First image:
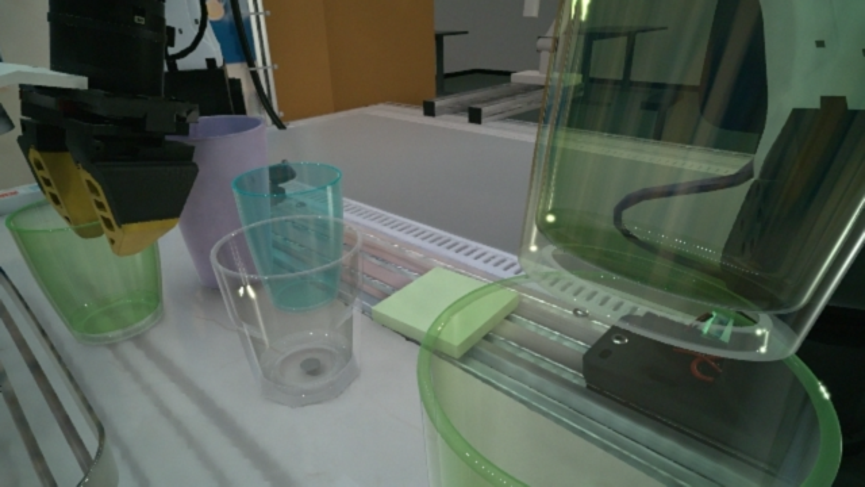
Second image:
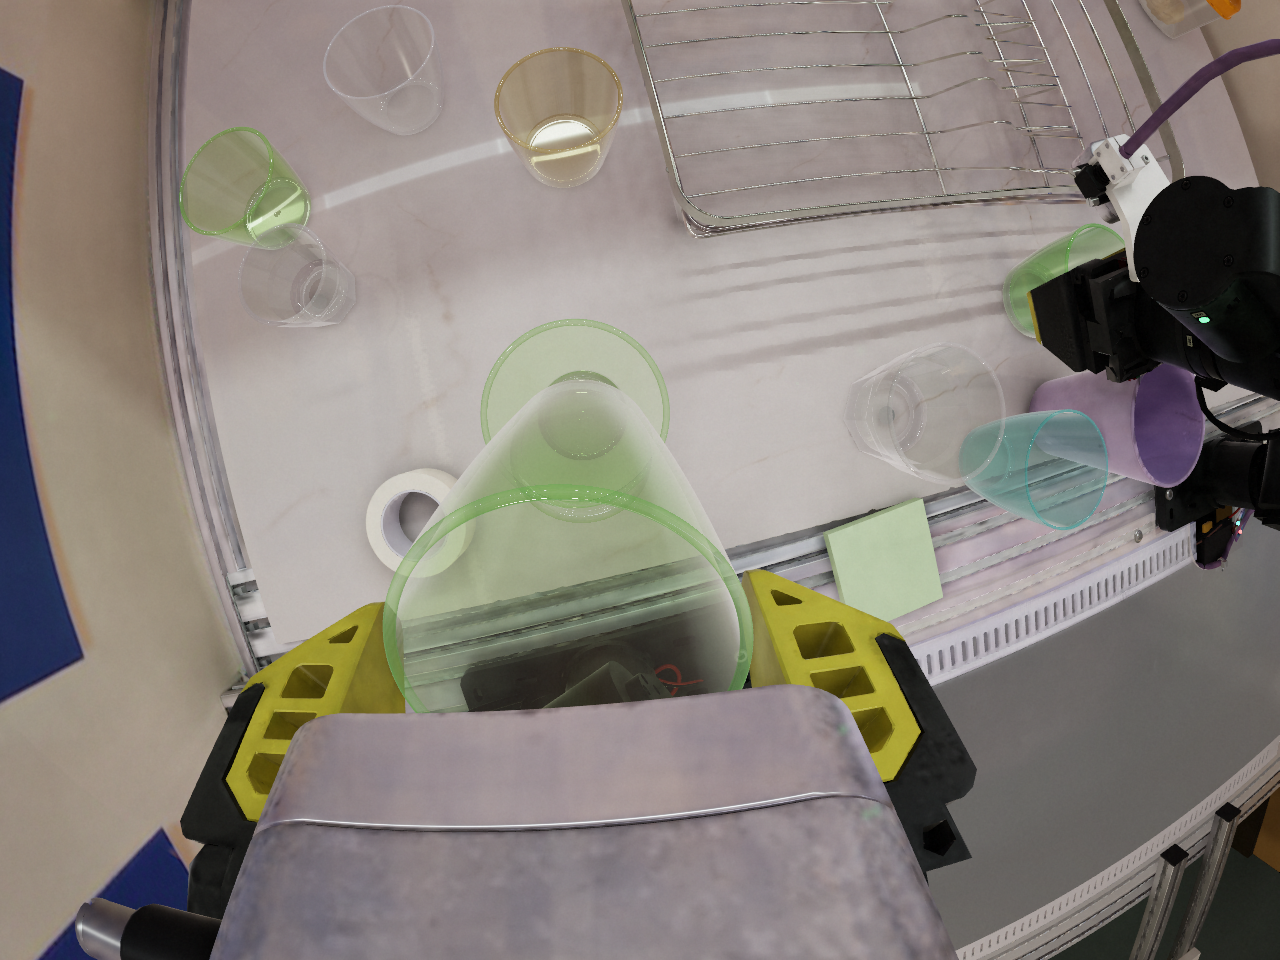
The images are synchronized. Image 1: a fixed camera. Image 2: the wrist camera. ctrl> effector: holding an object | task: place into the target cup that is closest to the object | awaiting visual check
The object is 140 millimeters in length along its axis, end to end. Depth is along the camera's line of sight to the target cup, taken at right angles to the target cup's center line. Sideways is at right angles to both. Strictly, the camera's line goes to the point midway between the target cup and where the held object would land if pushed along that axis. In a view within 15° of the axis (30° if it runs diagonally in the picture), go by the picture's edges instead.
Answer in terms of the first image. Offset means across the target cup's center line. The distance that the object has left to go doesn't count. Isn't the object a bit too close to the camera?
No
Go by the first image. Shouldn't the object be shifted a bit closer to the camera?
Yes
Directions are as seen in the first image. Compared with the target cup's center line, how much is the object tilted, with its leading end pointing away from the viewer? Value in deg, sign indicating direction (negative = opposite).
-14
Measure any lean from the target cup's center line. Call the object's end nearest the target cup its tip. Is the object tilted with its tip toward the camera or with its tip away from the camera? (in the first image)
It's tilted 14° with its tip toward the camera.
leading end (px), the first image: (644, 294)
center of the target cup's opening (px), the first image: (607, 358)
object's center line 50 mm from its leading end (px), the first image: (723, 70)
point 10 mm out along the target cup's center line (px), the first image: (613, 319)
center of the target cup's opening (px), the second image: (574, 413)
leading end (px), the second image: (581, 448)
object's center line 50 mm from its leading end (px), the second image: (577, 497)
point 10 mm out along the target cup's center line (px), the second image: (573, 413)
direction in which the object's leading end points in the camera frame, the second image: [-0.06, -0.38, 0.92]
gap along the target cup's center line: 9 mm
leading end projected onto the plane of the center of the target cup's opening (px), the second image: (582, 447)
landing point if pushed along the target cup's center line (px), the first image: (638, 328)
